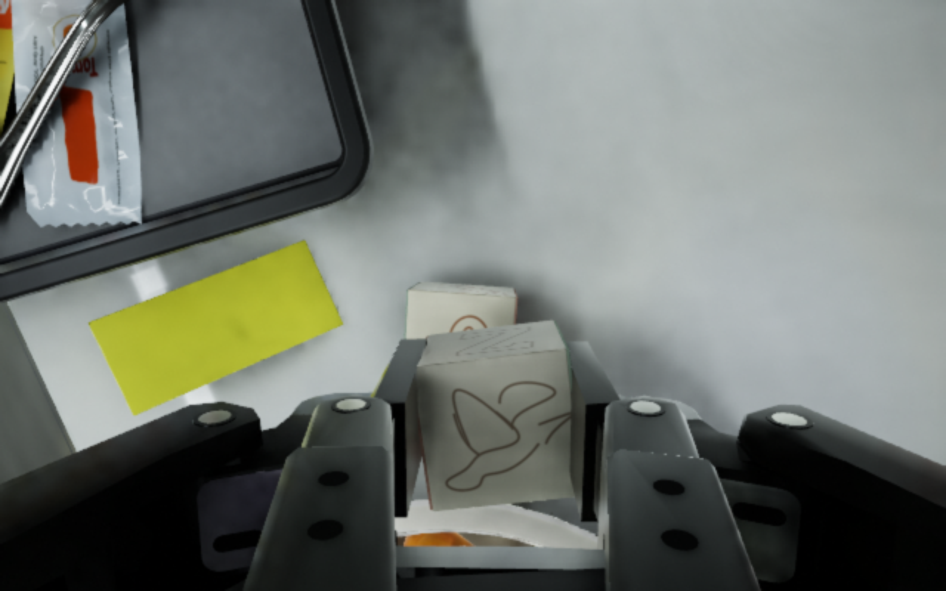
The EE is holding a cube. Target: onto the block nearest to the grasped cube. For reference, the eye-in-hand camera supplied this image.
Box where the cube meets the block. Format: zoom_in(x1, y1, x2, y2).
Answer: zoom_in(310, 130, 700, 520)
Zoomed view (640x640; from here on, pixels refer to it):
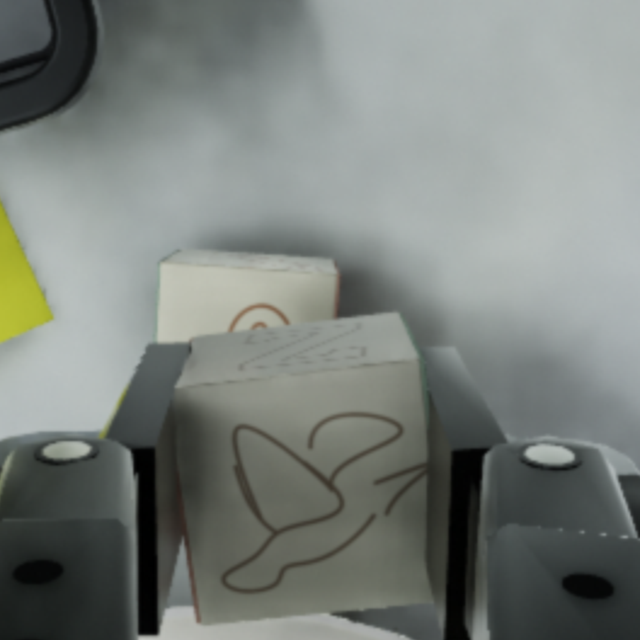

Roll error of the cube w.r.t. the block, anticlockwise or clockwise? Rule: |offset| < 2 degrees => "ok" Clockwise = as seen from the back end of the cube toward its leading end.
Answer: anticlockwise

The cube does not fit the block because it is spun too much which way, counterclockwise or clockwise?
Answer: counterclockwise

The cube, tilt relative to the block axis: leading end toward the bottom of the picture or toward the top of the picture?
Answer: up

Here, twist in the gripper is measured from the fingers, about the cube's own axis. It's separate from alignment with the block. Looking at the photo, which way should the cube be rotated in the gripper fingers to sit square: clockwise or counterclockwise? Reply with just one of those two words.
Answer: clockwise

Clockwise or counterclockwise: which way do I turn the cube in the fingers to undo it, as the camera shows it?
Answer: clockwise

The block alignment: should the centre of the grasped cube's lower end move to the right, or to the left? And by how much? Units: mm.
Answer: left, 10.9 mm

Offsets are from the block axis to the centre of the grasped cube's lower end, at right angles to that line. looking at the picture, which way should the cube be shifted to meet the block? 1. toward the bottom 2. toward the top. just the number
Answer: 2
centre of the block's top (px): (243, 355)
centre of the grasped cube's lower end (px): (308, 422)
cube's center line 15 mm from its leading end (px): (308, 456)
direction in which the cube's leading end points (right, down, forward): [0.04, -0.14, 0.99]

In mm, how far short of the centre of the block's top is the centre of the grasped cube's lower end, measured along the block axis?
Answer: Hard to tell when looking along the axis: roughly 12 to 30 mm. A side view would help.
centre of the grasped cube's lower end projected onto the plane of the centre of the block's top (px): (308, 389)
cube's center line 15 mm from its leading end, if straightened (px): (308, 450)
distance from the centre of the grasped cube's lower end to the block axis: 12.3 mm
